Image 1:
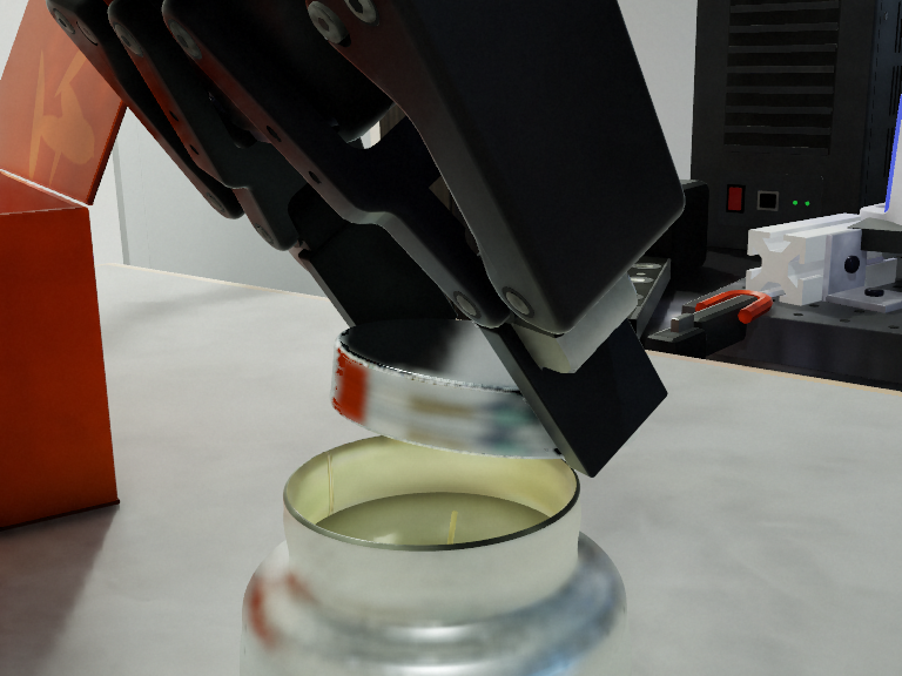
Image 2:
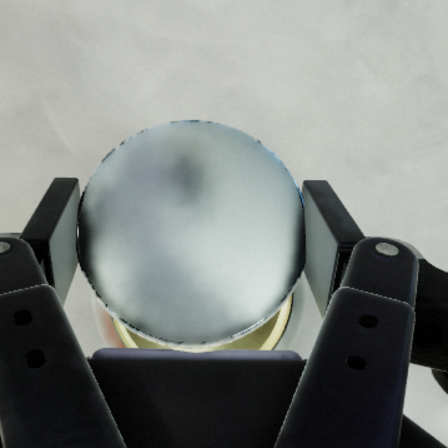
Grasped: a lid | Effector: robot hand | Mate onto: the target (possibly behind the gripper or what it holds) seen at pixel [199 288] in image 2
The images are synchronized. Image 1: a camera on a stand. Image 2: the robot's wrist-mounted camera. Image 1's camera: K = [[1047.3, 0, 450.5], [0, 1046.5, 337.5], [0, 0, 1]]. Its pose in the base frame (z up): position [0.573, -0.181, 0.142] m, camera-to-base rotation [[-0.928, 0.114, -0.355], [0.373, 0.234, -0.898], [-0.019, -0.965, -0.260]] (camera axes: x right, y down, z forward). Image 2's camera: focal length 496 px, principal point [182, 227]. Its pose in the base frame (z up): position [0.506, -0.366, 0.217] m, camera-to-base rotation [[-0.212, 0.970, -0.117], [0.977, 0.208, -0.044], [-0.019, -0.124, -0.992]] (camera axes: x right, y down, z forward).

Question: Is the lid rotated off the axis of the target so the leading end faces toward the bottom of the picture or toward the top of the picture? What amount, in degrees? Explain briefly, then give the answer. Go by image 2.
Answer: Leading end at [191, 237]
10 mm back along its center line: [191, 228]
If it were straight, that would be at [191, 233]
The difference has a component of 4.7 px toward the top of the picture
At about 3.63 px/mm, that's 4.7 / 3.63 = 1.3 mm
Its back end leans asin(1.3 / 10) = 7° that way, so its leading end points toward the bottom of the picture
So: 7° down
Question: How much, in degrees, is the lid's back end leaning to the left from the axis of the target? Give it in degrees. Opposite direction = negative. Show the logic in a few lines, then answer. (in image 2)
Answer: Leading end at [191, 237]
10 mm back along its center line: [191, 228]
If it were straight, that would be at [191, 233]
The difference has a component of 0.5 px to the right
At about 3.65 px/mm, that's 0.5 / 3.65 = 0.1 mm
Its back end leans asin(0.1 / 10) = 1° that way, so its leading end points to the left
So: -1
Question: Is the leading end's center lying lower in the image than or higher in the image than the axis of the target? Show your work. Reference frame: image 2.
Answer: Leading end at [191, 237], target at [199, 288]
Gap along the axis ≈ 11.3 mm
Pushed straight on, it lands at [191, 240]
Its miss has a component of 47.6 px toward the top of the picture
Scale that way ≈ 3.19 px/mm
Offset = 47.6 / 3.19 = 14.9 mm
So: higher
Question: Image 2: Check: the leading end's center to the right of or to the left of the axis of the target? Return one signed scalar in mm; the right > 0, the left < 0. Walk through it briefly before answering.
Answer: Leading end at [191, 237], target at [199, 288]
Gap along the axis ≈ 11.3 mm
Pushed straight on, it lands at [191, 240]
Its miss has a component of 8.2 px to the left
Scale that way ≈ 3.18 px/mm
Offset = 8.2 / 3.18 = 2.6 mm
So: -2.6
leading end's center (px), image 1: [484, 409]
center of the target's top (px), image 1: [431, 481]
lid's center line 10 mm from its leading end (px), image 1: [489, 362]
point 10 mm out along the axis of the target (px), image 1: [430, 434]
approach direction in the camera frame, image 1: [0.02, 0.97, 0.26]
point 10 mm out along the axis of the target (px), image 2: [200, 288]
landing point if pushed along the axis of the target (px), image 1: [484, 461]
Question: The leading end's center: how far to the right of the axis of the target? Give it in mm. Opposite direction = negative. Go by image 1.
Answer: 10.9
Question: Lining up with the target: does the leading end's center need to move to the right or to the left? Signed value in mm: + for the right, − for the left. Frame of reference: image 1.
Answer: -10.9
